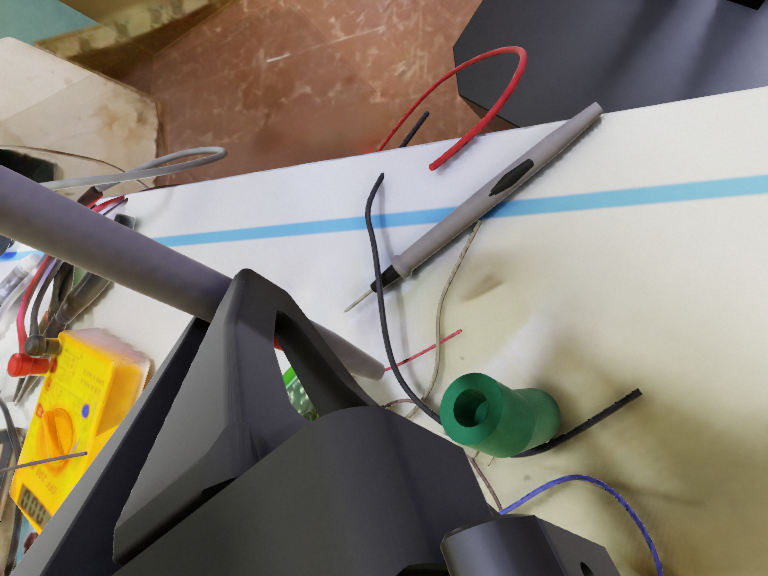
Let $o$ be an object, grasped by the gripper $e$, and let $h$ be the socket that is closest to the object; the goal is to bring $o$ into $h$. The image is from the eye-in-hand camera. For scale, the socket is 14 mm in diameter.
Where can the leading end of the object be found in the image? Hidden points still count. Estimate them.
(377, 371)
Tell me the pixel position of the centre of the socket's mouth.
(470, 407)
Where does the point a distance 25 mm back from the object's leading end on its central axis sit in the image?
(325, 348)
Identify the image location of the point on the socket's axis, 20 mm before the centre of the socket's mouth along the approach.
(440, 393)
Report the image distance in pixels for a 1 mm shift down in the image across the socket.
2.8
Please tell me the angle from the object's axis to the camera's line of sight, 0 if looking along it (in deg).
39
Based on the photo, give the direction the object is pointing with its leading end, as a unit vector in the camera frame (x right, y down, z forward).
[0.56, 0.37, 0.74]
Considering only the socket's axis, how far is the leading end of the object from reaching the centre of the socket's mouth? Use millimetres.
46.5 mm
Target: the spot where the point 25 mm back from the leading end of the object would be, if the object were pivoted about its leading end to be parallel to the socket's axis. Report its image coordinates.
(321, 346)
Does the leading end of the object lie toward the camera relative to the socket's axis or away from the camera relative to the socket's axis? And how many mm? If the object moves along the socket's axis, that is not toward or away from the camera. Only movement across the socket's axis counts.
5.4 mm away
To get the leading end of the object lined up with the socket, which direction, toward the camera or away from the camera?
Toward
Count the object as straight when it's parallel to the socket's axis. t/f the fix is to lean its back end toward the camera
false
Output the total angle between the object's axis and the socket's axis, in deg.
4
